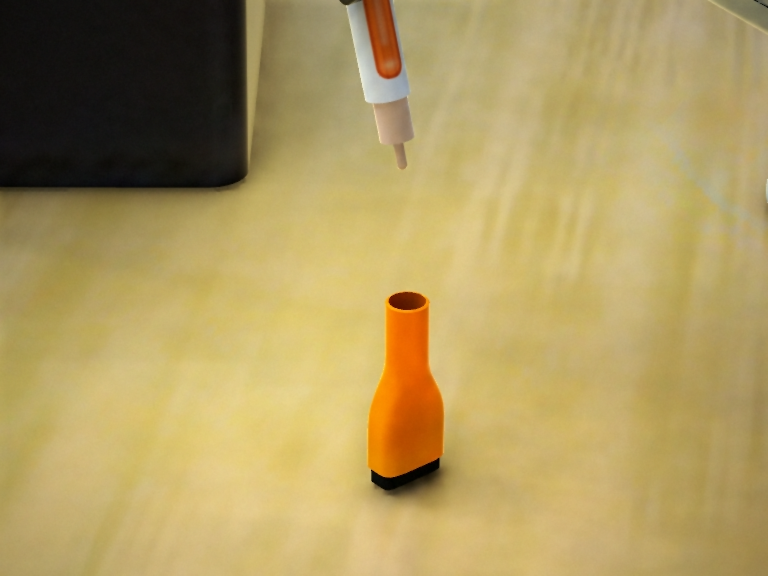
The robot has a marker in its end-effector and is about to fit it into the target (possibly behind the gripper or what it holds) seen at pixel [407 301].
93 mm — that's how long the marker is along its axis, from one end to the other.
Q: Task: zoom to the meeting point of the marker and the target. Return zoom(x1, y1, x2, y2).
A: zoom(160, 0, 580, 420)
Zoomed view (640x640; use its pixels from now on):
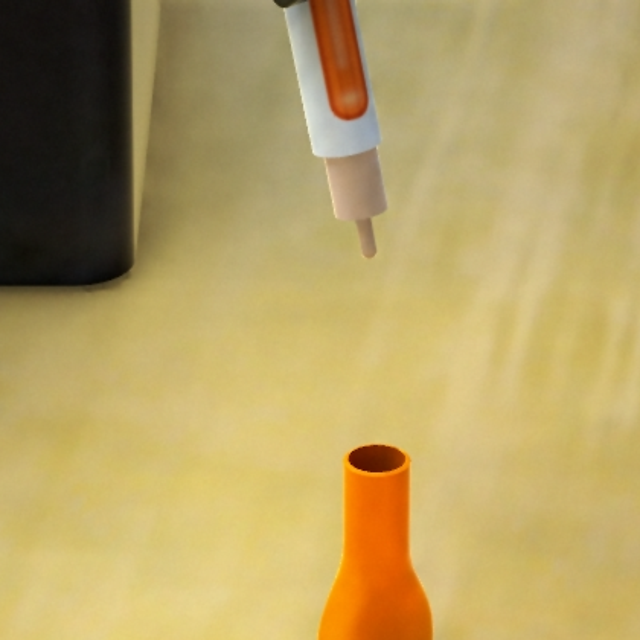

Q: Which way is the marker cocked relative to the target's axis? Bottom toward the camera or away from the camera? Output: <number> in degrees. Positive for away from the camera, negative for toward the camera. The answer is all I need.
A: -7.8

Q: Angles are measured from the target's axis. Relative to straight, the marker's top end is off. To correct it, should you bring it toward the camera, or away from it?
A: toward

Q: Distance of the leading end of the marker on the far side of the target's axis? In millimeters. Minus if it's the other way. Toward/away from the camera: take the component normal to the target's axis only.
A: -2.8

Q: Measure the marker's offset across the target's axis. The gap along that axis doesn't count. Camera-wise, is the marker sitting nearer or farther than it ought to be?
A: nearer

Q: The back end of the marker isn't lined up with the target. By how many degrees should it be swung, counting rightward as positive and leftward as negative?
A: +10.5°
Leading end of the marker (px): [370, 258]
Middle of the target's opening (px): [376, 458]
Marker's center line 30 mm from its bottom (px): [334, 65]
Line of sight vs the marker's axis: 72.5°
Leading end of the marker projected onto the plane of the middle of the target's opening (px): [368, 467]
